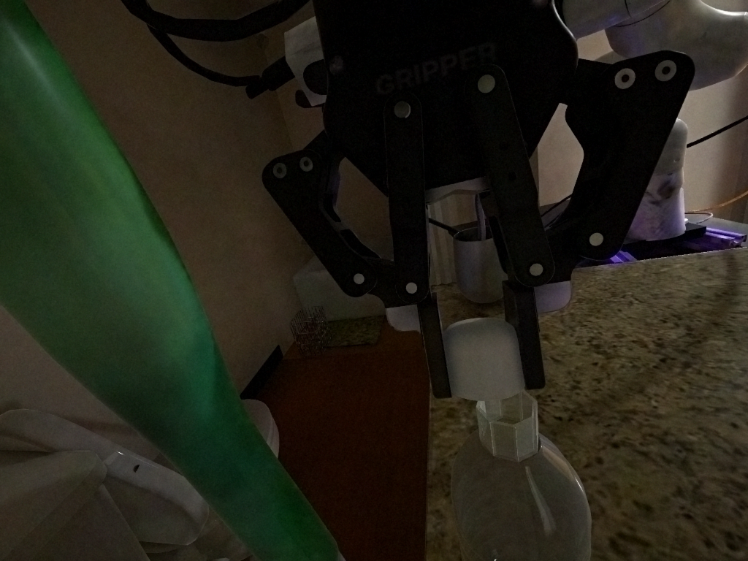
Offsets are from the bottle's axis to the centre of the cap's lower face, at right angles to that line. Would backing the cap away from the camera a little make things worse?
No

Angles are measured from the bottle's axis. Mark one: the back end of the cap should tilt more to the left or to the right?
right

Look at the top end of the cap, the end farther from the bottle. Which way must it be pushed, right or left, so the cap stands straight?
Right

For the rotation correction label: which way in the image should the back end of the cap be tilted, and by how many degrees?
Right, 2.3°

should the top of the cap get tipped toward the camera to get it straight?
yes

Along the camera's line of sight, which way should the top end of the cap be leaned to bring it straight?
Toward the camera

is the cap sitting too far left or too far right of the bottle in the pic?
too far left

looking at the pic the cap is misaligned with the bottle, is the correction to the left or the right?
to the right
